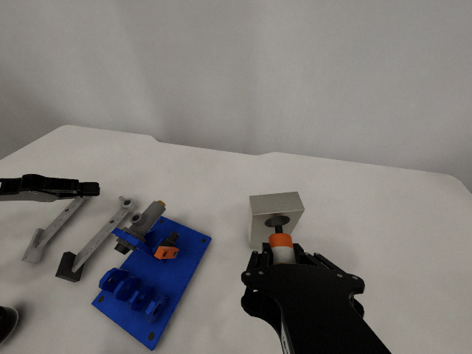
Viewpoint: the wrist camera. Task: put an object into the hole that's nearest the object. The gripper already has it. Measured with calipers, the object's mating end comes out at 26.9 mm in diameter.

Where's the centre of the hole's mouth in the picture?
(277, 221)
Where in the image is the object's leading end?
(278, 226)
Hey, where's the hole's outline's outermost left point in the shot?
(264, 224)
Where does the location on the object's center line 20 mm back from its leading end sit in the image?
(280, 242)
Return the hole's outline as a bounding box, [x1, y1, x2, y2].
[264, 215, 290, 227]
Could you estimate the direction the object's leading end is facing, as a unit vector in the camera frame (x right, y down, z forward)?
[0.05, -0.77, 0.64]
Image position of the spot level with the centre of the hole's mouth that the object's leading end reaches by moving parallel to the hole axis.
(277, 222)
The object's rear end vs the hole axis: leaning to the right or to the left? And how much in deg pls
8 degrees left
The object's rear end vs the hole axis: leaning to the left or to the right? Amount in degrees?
8 degrees left
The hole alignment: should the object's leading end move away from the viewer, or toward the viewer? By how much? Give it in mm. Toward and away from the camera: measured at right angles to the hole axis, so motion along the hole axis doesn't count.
Unclear from this view: somewhere between 9.0 mm toward and 4.0 mm away. I'd look again from closer, or from another side.
